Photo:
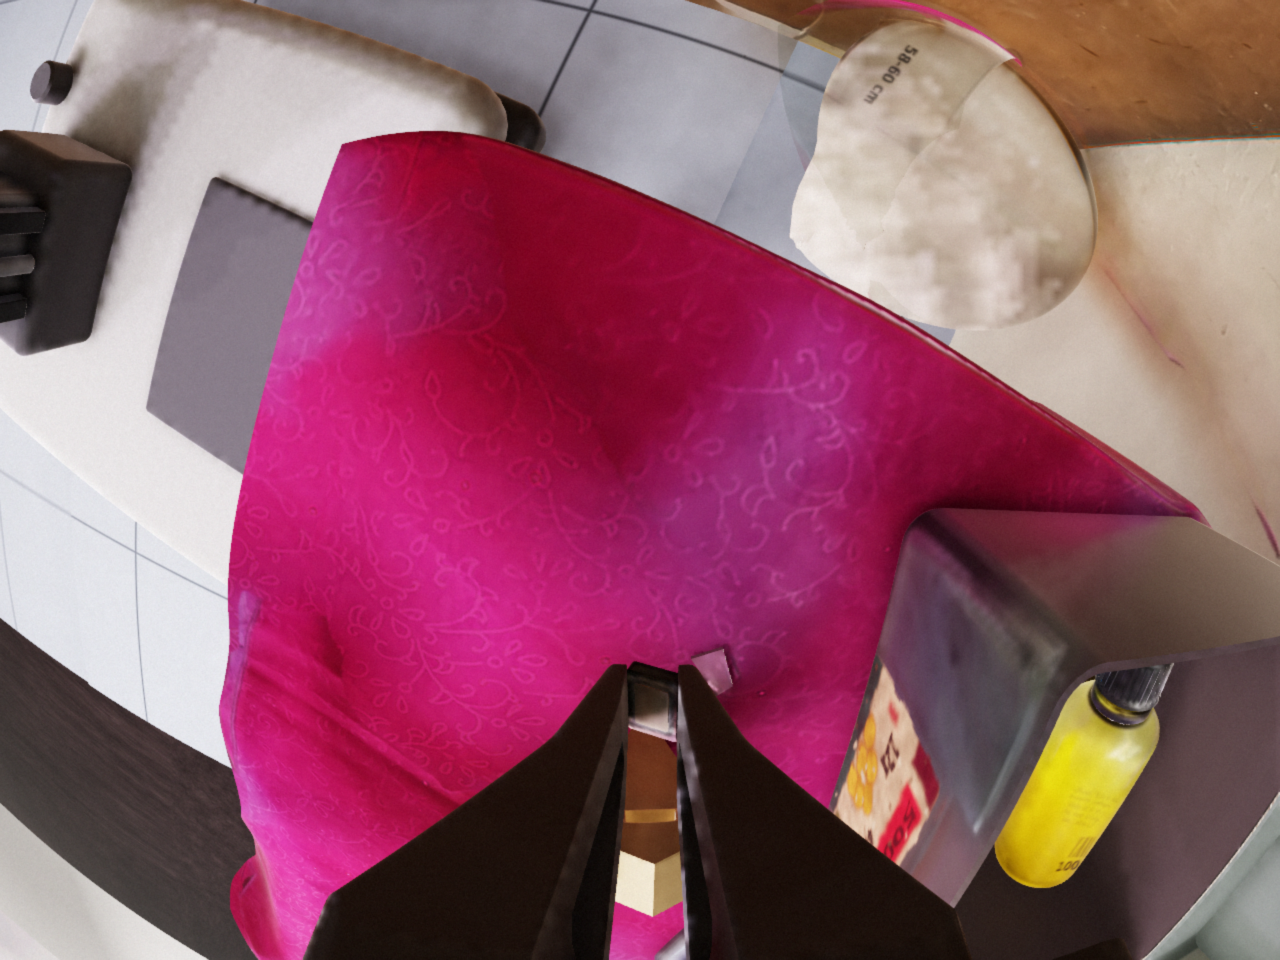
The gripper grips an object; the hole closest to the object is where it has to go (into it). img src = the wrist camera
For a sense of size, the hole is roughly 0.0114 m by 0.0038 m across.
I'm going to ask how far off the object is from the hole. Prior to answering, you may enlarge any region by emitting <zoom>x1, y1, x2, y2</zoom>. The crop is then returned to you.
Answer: <zoom>510, 610, 810, 910</zoom>
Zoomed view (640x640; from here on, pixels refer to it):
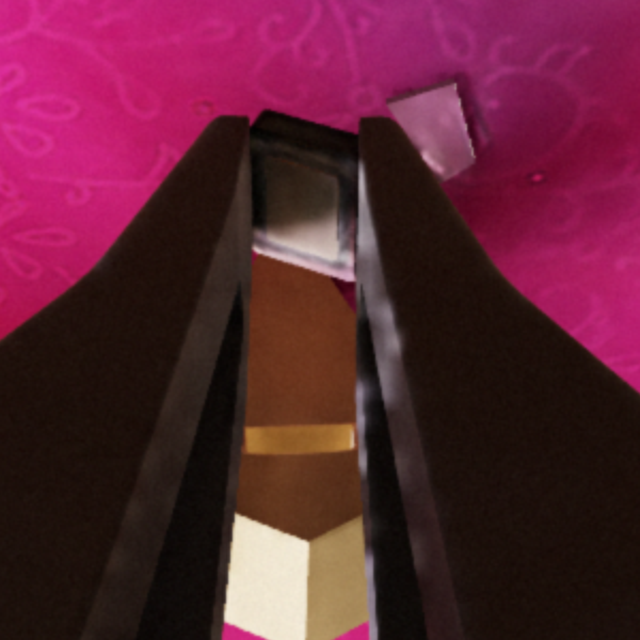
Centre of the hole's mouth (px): (299, 439)
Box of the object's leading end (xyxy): [249, 232, 368, 285]
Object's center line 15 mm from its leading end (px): (308, 139)
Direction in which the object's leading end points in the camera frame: [0.01, 0.92, 0.39]
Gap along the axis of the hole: 28.6 mm
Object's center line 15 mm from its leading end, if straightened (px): (311, 131)
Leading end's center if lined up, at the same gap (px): (303, 245)
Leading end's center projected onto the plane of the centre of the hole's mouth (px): (304, 452)
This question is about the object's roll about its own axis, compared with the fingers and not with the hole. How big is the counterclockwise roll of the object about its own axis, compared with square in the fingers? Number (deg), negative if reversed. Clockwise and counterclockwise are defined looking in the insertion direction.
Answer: -23.2
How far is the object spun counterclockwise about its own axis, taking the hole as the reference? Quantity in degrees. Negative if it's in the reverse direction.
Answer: -27.8
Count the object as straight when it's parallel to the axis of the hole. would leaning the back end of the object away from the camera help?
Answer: yes
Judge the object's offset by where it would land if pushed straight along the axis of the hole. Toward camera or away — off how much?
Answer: 1.8 mm toward the camera.
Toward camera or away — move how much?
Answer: 1.8 mm away from the camera.
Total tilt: 4.3°
